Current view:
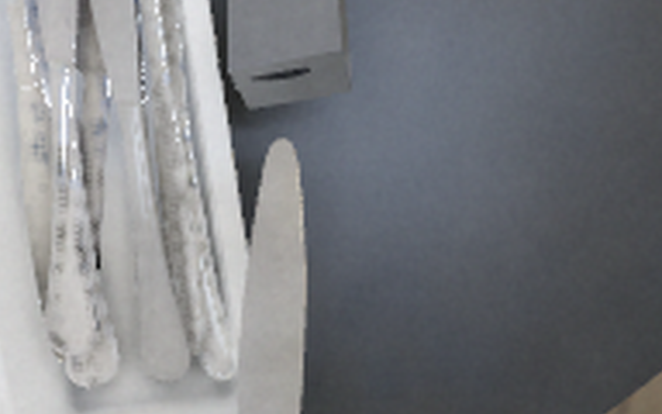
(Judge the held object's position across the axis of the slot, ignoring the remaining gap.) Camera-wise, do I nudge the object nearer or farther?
nearer
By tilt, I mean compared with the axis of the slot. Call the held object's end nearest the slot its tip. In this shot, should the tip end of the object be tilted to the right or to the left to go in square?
It should be tilted to the left.
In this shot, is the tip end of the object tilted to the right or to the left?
It's tilted to the right.
